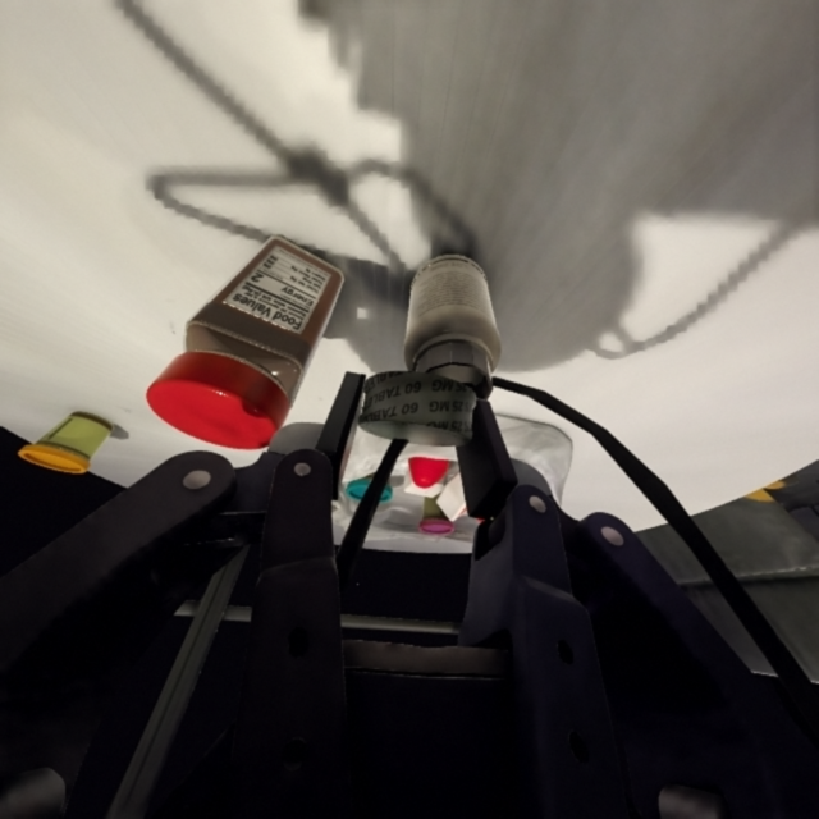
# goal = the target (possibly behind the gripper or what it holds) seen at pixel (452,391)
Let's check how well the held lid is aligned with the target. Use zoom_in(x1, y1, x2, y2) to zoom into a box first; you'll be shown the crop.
zoom_in(280, 220, 520, 460)
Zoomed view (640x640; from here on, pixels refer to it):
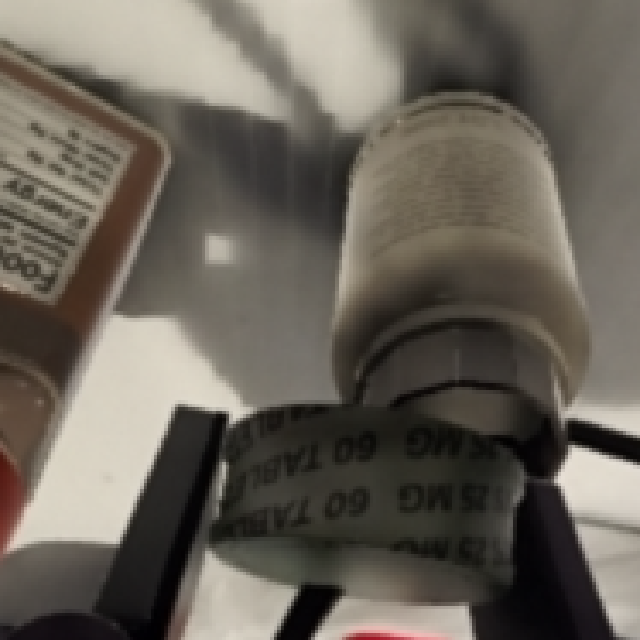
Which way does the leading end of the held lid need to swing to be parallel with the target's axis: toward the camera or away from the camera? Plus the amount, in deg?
away, 21 degrees
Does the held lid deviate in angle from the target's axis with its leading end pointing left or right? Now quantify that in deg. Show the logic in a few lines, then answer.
Leading end at (372, 466)
10 mm back along its center line: (362, 539)
If it were straight, that would be at (369, 527)
The difference has a component of 9.0 px left
At about 7.84 px/mm, that's 9.0 / 7.84 = 1.1 mm
Its tail end leans asin(1.1 / 10) = 6° that way, so its leading end points right
So: right, 6 degrees
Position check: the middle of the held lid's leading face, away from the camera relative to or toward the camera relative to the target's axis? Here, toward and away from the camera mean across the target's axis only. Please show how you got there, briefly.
Leading end at (372, 466), target at (461, 457)
Gap along the axis ≈ 15.6 mm
Pushed straight on, it lands at (376, 386)
Its miss has a component of 72.3 px toward the camera
Scale that way ≈ 4.58 px/mm
Offset = 72.3 / 4.58 = 15.8 mm
So: toward
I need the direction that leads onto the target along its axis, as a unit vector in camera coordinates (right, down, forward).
[0.06, -0.79, 0.61]
